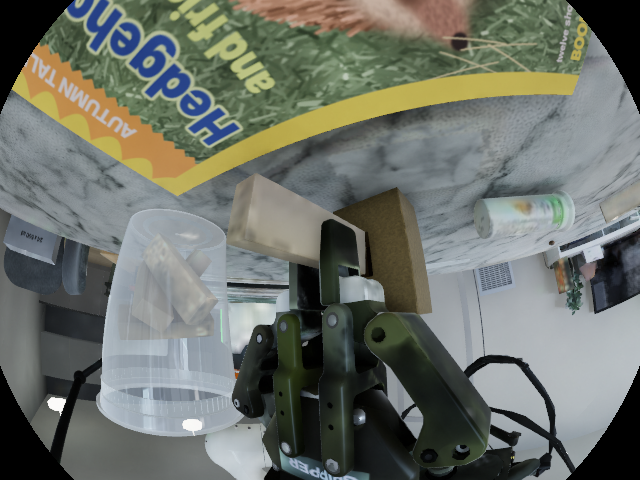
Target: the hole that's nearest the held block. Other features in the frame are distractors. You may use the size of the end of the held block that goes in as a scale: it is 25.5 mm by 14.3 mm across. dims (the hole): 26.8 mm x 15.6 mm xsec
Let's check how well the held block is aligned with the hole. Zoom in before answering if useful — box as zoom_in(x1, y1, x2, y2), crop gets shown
zoom_in(200, 130, 390, 320)
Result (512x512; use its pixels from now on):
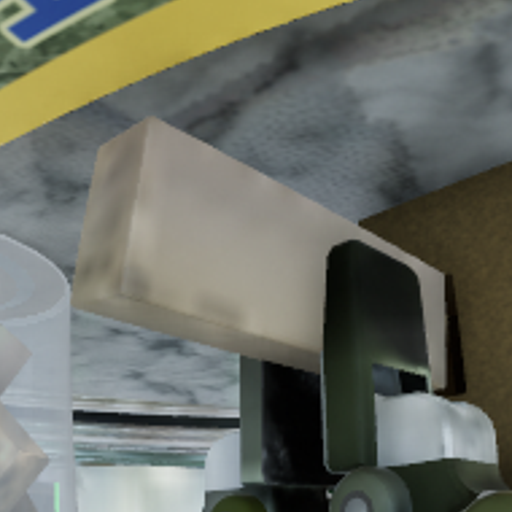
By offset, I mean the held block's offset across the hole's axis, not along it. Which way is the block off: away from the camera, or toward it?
away
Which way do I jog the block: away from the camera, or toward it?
toward
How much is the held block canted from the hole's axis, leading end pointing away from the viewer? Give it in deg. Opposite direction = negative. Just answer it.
-1.5
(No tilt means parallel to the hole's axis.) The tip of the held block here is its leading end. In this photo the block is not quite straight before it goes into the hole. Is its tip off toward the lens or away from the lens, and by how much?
Toward the lens, 1.5°
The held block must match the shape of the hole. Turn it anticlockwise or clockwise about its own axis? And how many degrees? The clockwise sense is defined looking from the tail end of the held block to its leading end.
Anticlockwise, 5.9°
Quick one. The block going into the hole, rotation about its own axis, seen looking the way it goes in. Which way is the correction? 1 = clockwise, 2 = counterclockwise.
2
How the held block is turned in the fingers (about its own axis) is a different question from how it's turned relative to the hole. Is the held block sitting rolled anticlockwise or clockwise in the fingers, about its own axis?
Clockwise
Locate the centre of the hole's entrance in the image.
x=427, y=338
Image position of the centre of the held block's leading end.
x=418, y=334
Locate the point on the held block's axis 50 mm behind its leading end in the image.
x=243, y=265
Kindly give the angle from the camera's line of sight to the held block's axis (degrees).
35.0°
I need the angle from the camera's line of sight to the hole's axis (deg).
32.6°
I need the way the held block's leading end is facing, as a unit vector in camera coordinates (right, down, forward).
[0.65, 0.26, 0.72]
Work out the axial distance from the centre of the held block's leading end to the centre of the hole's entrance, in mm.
1.5 mm
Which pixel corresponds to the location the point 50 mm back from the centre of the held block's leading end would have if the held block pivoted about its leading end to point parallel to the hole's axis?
x=249, y=266
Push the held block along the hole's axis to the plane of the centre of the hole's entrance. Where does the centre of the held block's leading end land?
x=421, y=335
